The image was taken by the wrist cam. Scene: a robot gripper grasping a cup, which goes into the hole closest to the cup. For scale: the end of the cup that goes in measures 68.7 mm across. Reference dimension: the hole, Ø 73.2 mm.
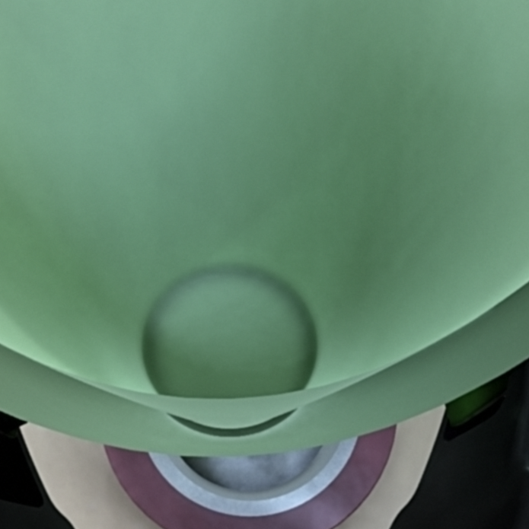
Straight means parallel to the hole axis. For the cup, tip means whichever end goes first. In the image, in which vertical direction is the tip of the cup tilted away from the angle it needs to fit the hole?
Down

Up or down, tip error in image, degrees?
Down 4°
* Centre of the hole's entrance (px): [252, 403]

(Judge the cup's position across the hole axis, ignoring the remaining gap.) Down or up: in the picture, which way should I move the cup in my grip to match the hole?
down

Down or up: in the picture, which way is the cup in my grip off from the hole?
up

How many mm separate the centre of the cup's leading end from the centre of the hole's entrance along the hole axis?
Unclear from nearly end-on: roughly 0 to 11 mm. A side view would settle it.
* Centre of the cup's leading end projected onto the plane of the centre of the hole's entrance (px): [229, 350]
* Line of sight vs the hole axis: 6°

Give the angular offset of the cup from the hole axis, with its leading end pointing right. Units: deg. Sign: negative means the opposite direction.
1
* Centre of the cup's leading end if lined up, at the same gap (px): [253, 402]
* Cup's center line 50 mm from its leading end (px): [227, 275]
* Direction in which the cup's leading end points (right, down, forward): [-0.02, 0.49, 0.87]
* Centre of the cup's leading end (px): [229, 346]
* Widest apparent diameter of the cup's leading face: 176 px
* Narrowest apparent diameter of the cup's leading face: 166 px

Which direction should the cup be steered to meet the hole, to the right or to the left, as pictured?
It should be steered to the right.

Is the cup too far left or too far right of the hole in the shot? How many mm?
Left, 8.4 mm
